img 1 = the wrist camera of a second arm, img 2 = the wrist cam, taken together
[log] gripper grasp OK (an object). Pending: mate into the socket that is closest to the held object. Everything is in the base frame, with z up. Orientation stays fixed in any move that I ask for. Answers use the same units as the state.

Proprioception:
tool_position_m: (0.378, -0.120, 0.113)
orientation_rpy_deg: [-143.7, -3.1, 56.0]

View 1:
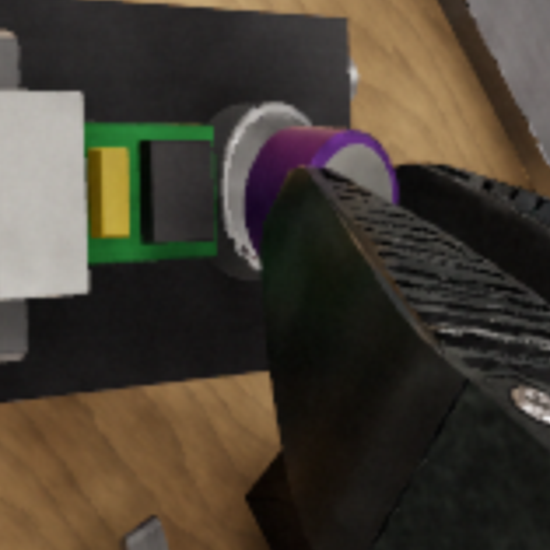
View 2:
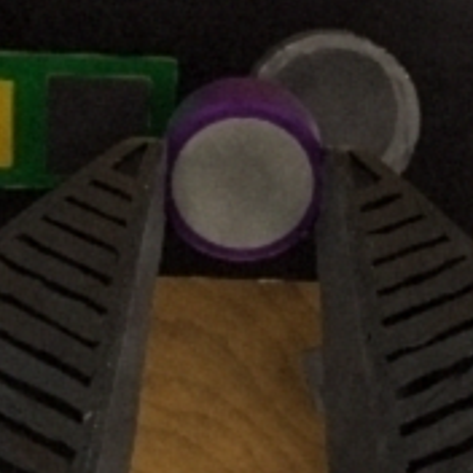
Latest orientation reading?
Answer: [-143.7, -3.1, 56.0]
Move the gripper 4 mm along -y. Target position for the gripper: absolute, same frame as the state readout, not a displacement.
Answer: (0.378, -0.124, 0.113)
